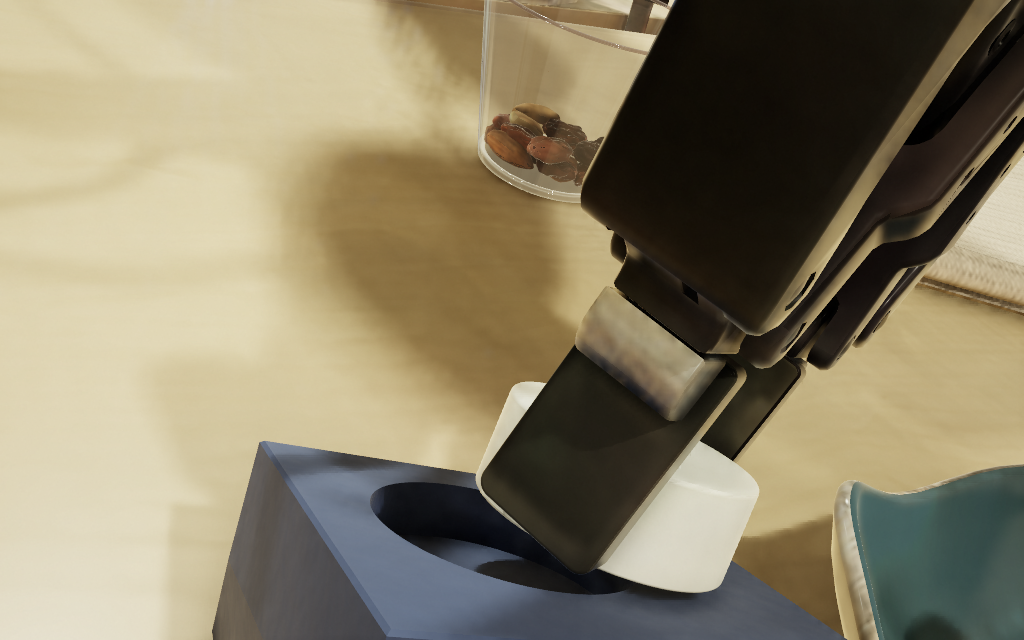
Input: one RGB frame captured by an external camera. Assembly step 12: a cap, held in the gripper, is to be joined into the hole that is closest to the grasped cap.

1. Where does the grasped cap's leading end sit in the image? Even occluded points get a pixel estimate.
(597, 525)
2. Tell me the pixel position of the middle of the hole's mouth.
(504, 533)
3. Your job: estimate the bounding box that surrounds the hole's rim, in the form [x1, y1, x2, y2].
[369, 482, 638, 594]
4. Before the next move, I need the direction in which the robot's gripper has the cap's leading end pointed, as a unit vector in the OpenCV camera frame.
[-0.36, 0.92, 0.13]
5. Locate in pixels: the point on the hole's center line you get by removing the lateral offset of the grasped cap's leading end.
(512, 507)
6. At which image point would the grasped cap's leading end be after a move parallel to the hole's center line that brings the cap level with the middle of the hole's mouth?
(590, 549)
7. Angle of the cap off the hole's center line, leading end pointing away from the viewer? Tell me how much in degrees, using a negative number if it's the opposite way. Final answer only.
1
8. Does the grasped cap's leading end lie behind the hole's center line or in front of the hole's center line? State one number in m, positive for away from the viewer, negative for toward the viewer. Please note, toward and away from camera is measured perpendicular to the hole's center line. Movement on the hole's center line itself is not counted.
0.006
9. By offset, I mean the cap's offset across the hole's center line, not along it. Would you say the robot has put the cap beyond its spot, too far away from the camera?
Yes
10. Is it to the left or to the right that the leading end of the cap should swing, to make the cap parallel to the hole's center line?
right
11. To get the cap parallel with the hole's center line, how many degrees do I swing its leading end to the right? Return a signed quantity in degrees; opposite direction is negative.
6
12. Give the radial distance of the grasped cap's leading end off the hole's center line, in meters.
0.015 m
